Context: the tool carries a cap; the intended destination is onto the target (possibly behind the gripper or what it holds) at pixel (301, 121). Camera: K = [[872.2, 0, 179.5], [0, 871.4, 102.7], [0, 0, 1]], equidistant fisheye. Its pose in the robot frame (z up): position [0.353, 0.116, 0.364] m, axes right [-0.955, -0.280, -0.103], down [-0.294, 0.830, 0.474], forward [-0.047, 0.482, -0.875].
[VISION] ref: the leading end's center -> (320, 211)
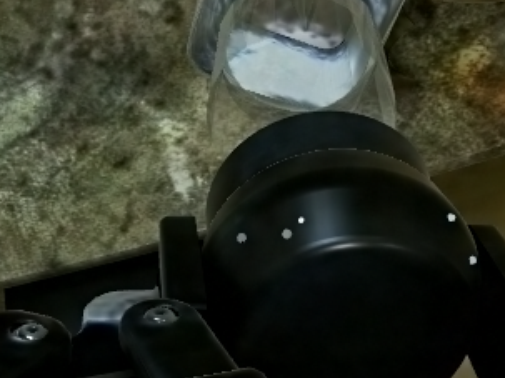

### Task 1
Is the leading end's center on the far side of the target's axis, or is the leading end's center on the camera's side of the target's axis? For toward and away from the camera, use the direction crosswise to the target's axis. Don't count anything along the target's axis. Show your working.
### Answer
Leading end at (320, 211), target at (301, 121)
Gap along the axis ≈ 27.1 mm
Pushed straight on, it lands at (316, 144)
Its miss has a component of 23.7 px away from the camera
Scale that way ≈ 3.71 px/mm
Offset = 23.7 / 3.71 = 6.4 mm
Answer: Far side

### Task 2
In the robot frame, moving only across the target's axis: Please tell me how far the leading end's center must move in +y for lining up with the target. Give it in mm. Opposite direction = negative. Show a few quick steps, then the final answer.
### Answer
Move right ≈ -3.1 mm, along [-0.92, -0.39, 0.00]
Move away from the camera ≈ -6.4 mm, along [-0.39, 0.92, 0.00]
y: -3.1 × -0.39 + -6.4 × 0.92 = -4.7 mm
Answer: -4.7

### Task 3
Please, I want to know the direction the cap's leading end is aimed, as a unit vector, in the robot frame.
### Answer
[0.08, 0.05, -1.00]

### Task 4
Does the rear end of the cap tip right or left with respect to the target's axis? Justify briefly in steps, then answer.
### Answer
Leading end at (320, 211)
30 mm back along its center line: (340, 304)
If it were straight, that would be at (324, 307)
The difference has a component of 15.6 px right
At about 5.55 px/mm, that's 15.6 / 5.55 = 2.8 mm
Its rear end leans asin(2.8 / 30) = 5° that way, so its leading end points left
Answer: Right

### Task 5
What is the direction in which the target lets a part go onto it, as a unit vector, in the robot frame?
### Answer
[0.00, 0.00, -1.00]

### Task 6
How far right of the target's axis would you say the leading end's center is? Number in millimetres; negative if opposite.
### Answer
3.1

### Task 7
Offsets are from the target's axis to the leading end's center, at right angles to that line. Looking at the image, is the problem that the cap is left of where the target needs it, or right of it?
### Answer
It's right of it.

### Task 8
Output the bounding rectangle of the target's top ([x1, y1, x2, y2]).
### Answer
[210, 38, 392, 197]

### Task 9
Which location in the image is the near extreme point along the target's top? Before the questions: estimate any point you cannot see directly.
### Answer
(296, 36)

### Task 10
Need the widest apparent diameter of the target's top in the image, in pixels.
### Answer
182 px

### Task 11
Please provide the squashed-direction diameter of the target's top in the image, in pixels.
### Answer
159 px

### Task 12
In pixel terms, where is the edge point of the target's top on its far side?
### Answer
(305, 198)

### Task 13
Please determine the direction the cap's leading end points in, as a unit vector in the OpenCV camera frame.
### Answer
[0.01, -0.45, 0.89]

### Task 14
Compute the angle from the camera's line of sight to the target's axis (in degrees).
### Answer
29°

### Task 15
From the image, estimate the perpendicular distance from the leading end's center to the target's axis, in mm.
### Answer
7.1 mm
